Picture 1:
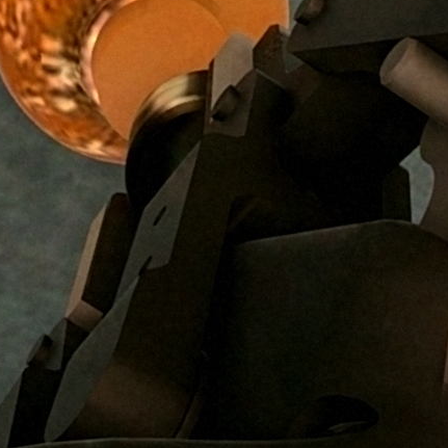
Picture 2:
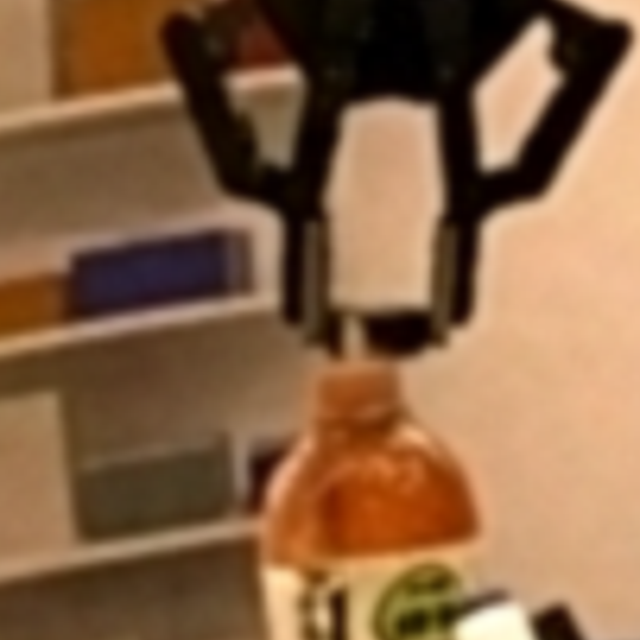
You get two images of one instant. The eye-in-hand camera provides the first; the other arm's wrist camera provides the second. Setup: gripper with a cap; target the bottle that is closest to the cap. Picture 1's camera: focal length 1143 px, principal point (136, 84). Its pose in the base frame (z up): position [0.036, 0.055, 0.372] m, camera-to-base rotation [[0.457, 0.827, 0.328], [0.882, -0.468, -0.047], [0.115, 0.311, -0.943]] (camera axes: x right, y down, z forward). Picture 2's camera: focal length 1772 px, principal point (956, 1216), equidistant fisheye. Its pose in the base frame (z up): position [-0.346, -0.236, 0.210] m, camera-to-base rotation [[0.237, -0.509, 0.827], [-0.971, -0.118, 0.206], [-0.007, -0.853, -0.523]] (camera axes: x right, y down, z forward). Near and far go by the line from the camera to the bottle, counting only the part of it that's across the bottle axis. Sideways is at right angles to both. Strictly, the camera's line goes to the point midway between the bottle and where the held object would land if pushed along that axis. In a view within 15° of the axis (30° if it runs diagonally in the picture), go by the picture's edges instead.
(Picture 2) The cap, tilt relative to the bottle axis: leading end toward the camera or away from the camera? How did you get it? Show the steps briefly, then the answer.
If it were straight, the cap would be seen about 88° from end-on
It's seen about 81° from end-on
Its back end leans 88 - 81 = 7° toward the camera, so its leading end points away from the camera
So: Away
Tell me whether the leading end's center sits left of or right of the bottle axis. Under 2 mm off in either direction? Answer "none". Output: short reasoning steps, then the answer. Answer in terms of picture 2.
Leading end at (376, 355), bottle at (356, 367)
Gap along the axis ≈ 2.4 mm
Pushed straight on, it lands at (376, 363)
Its miss has a component of 20.4 px right
Scale that way ≈ 3.43 px/mm
Offset = 20.4 / 3.43 = 5.9 mm
So: Right
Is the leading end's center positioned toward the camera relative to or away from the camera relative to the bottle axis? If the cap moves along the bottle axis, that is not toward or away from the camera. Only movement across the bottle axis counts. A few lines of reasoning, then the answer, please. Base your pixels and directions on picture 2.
Picture 2: leading end at (376, 355), bottle at (356, 367)
Picture 1: leading end at (213, 147), bottle at (169, 83)
Let g be the gap along the axis, d the offset away from picture 2's camera, and s the offset to the right in picture 2
s ≈ 6.0 mm
In picture 2 it looks 3.0 mm out along the axis: 1.0 g + 0.05 d = 3.0
In picture 1 it looks 13.4 mm out along the axis: 0.34 g + 0.76 d + 0.55 s = 13.4
Solving: g = 2.4 mm, d = 12.2 mm
So: Away
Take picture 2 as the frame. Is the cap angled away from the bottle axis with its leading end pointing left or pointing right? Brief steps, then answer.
Leading end at (376, 355)
10 mm back along its center line: (377, 322)
If it were straight, that would be at (373, 322)
The difference has a component of 3.4 px right
At about 3.41 px/mm, that's 3.4 / 3.41 = 1.0 mm
Its back end leans asin(1.0 / 10) = 6° that way, so its leading end points left
So: Left
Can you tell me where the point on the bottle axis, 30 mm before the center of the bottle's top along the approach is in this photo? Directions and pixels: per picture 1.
(198, 145)
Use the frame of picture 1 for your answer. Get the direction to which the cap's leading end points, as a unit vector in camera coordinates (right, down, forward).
[0.04, -0.34, 0.94]
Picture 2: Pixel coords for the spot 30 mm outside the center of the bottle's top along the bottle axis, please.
(348, 267)
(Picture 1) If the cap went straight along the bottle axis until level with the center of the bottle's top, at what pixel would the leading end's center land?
(210, 142)
